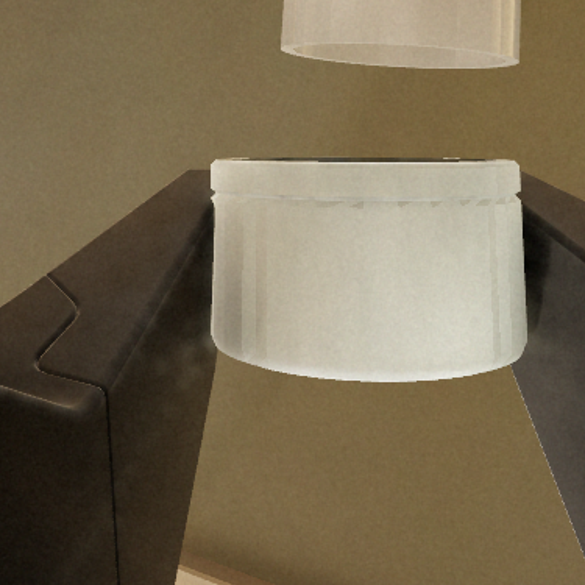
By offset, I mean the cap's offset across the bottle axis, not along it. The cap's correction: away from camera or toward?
Toward the camera.
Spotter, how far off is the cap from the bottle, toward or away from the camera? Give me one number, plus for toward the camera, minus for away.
-2.4 mm
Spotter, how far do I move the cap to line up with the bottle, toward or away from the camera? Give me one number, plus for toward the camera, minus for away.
+2.4 mm
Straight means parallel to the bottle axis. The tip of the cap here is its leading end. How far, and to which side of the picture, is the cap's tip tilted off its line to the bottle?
4.2° to the left
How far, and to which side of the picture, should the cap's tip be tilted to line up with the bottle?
4.2° to the right
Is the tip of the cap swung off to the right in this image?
No.
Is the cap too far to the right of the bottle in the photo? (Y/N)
N
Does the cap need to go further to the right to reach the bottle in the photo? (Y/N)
Y
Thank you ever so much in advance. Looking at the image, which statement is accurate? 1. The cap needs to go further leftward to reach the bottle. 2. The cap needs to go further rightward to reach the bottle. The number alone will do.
2
